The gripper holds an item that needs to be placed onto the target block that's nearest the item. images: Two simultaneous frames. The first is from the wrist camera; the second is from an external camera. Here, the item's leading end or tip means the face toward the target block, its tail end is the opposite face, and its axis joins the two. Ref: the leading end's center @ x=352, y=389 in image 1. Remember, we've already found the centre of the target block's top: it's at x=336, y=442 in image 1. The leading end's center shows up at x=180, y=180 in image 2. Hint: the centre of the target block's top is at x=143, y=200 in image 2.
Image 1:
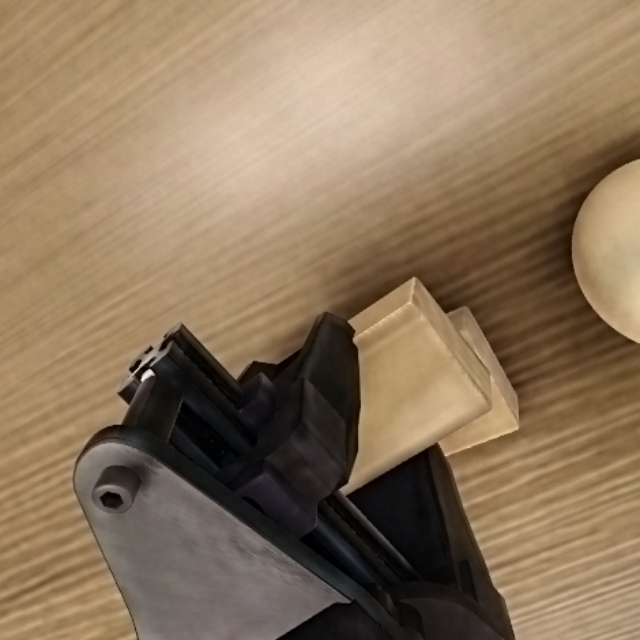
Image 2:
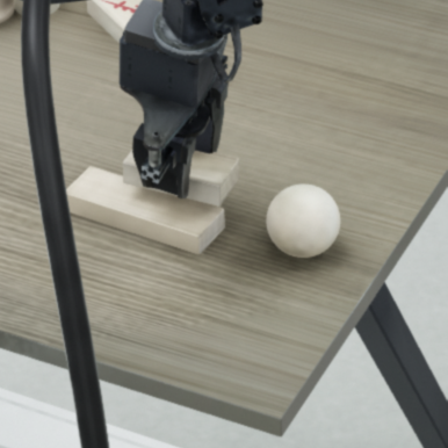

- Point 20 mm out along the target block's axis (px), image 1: x=318, y=496
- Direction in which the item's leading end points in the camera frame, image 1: [0.15, -0.21, 0.97]
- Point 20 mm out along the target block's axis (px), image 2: x=141, y=172
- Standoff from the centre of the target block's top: 9 mm
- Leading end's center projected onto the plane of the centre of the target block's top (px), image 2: x=181, y=193
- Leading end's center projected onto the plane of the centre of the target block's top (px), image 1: x=358, y=369
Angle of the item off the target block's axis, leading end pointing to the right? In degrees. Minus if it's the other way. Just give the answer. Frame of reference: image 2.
-2
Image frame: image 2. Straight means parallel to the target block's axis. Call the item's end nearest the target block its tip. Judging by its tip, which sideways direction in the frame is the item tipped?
Left
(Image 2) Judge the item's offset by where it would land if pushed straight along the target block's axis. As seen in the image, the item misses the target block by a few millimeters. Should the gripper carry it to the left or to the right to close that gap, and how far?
To the left, 22 mm
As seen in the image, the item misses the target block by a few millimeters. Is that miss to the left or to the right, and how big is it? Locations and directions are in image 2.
To the right, 22 mm
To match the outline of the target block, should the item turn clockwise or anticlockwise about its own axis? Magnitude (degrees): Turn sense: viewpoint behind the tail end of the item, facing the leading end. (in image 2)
8° clockwise
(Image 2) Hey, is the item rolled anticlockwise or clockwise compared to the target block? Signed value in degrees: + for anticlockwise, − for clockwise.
8
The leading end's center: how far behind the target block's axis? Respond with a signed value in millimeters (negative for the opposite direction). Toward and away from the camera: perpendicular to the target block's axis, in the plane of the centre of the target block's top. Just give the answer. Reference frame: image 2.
5
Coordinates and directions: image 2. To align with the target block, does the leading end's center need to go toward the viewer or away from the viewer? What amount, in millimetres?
5 mm toward
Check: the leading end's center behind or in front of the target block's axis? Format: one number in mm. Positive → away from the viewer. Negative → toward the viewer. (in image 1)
-23
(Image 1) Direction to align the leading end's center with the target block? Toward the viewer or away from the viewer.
Away
